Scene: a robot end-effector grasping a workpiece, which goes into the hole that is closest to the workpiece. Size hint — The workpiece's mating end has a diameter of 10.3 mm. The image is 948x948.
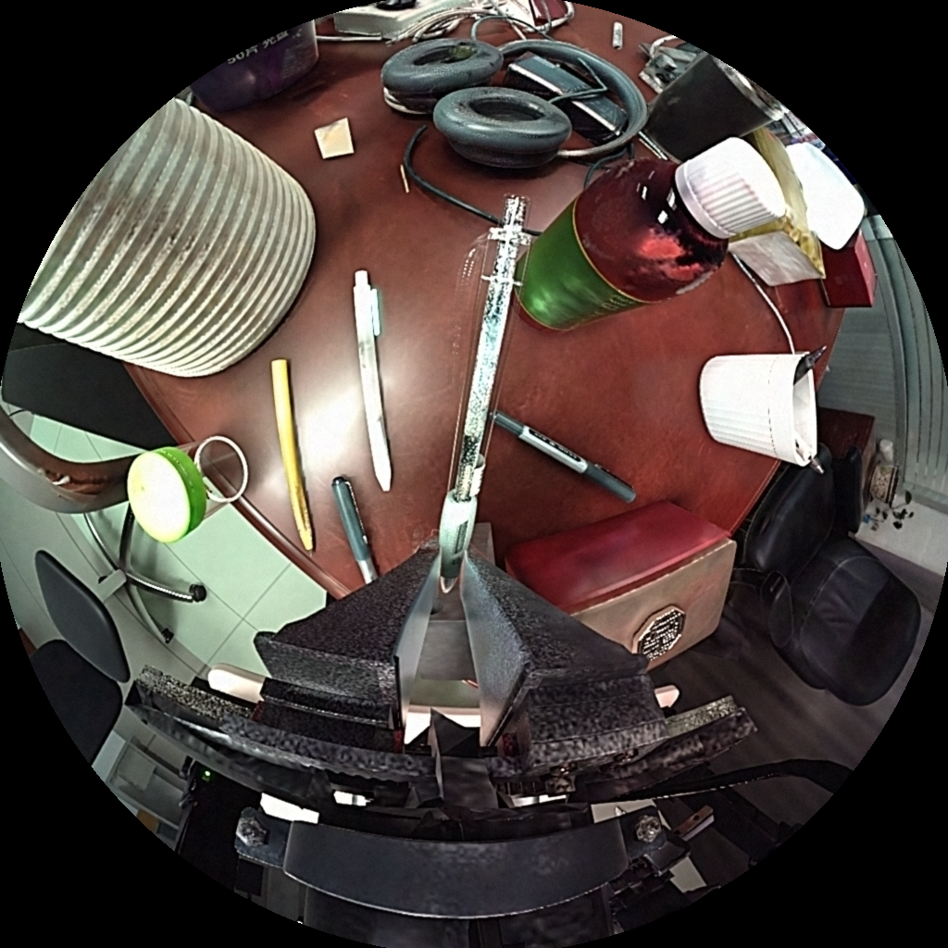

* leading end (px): (445, 591)
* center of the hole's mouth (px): (430, 606)
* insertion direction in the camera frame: [0.12, 0.96, 0.26]
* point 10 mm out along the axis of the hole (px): (426, 589)
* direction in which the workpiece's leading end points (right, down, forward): [-0.16, 0.78, 0.60]
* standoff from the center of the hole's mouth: 8 mm
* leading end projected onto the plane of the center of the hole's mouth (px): (448, 604)
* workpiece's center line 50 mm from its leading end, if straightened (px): (424, 482)
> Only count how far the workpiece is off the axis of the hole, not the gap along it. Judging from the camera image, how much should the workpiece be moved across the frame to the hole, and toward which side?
8 mm toward the left
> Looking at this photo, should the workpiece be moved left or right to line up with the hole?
It should be moved left.
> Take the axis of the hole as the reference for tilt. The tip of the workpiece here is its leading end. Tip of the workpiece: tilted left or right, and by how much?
Left by 10°
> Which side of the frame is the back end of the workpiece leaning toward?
Right
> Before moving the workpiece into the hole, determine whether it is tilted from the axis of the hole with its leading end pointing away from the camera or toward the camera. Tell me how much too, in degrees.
away, 26°
